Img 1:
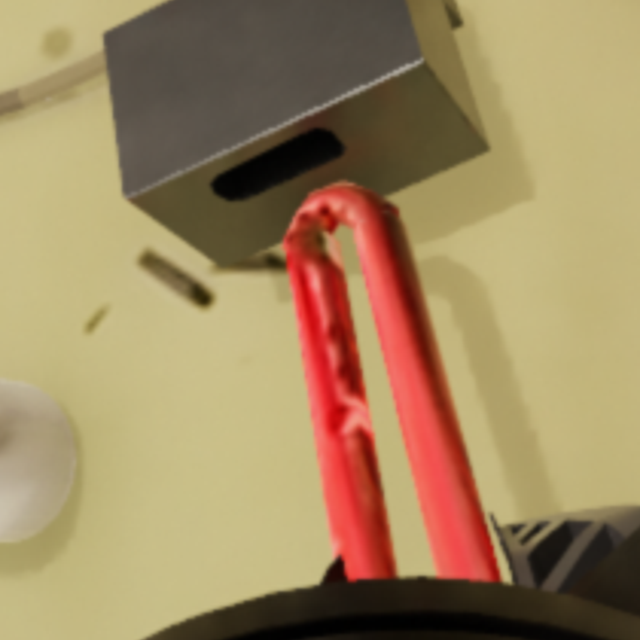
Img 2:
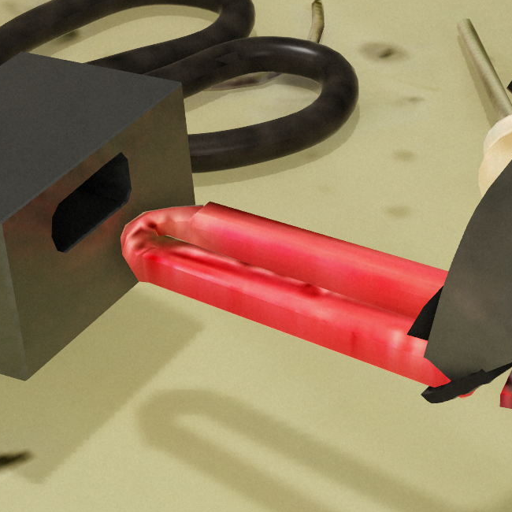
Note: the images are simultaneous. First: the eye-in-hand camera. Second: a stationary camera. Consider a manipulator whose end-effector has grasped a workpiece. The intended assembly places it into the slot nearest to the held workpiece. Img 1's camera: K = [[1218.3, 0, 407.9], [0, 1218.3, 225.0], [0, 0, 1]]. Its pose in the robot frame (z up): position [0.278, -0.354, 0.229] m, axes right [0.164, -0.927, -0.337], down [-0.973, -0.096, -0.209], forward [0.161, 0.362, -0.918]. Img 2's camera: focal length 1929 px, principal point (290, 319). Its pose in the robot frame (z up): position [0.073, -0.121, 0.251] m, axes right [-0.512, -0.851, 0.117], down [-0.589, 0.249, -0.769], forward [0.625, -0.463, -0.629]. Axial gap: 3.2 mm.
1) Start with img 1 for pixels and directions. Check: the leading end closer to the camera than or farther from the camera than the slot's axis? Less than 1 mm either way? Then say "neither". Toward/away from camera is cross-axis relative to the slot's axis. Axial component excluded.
Farther
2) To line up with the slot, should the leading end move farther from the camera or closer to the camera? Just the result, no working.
Closer
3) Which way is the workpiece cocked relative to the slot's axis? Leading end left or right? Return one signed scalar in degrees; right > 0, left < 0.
+1
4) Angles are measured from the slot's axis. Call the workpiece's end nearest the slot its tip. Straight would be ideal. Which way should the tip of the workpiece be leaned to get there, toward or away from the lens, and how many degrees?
Away from the lens, 4°
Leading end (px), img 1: (330, 187)
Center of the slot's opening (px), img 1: (275, 166)
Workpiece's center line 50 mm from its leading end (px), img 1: (386, 461)
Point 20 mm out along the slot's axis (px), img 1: (295, 265)
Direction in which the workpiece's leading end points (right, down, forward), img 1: [-0.20, -0.87, 0.45]
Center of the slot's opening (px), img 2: (91, 203)
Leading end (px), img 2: (130, 229)
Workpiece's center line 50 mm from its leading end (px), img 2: (366, 307)
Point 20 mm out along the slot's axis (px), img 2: (185, 225)
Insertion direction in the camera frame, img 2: [-0.86, -0.22, 0.45]
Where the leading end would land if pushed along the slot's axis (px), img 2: (115, 226)
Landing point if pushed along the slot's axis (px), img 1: (326, 173)
